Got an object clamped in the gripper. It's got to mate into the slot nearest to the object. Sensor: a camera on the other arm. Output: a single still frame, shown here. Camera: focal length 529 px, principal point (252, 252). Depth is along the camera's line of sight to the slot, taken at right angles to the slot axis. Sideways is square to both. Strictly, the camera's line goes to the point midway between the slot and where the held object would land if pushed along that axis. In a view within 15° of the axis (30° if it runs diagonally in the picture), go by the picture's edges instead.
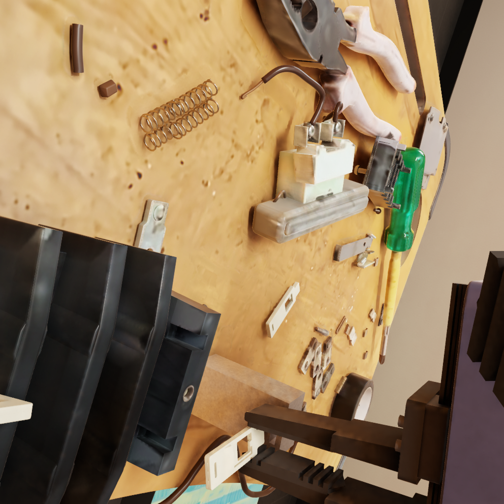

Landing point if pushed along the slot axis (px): (274, 424)
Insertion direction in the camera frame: [0.51, -0.06, 0.86]
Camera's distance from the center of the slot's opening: 24.2 cm
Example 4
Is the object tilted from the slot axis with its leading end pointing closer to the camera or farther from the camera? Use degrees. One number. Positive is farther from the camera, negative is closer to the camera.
1
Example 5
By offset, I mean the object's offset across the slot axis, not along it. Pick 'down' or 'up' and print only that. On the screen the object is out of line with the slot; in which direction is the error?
up
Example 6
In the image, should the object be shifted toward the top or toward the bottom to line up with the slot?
Toward the bottom
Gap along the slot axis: 11.3 mm
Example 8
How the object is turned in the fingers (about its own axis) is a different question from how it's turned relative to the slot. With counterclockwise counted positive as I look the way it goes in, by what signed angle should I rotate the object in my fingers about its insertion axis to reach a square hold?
-7°
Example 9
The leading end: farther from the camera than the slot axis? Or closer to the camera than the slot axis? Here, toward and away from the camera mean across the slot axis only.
Closer
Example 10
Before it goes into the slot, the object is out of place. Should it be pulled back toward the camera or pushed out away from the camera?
Pushed out
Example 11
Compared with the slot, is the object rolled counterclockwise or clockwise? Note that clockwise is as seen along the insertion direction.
Counterclockwise
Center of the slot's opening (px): (274, 430)
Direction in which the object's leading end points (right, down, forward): [0.50, -0.06, 0.86]
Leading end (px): (261, 433)
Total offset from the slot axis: 2.7 mm
